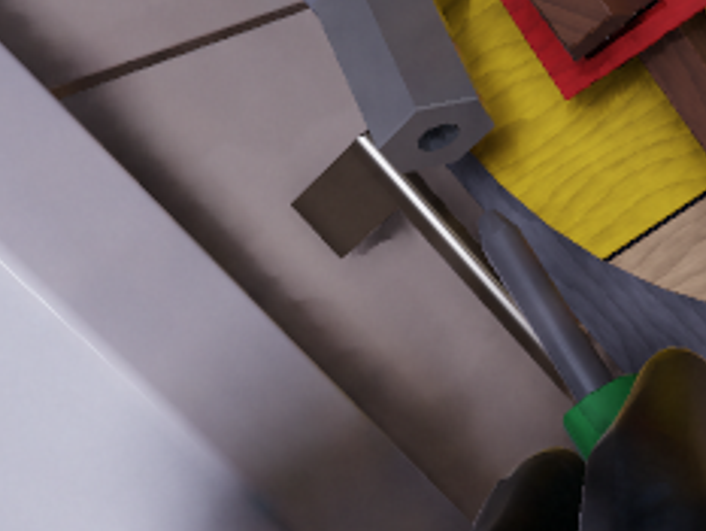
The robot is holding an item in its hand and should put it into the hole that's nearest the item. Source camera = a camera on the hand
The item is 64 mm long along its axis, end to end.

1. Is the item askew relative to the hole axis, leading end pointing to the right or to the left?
left

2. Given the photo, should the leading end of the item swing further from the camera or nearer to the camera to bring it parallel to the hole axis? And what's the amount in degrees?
1.6° nearer

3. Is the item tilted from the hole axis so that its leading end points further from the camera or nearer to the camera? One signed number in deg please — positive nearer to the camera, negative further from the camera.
-1.6
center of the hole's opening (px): [438, 137]
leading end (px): [486, 216]
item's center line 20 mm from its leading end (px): [544, 309]
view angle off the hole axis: 61.8°
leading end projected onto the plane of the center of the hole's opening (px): [448, 133]
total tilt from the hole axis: 7.0°
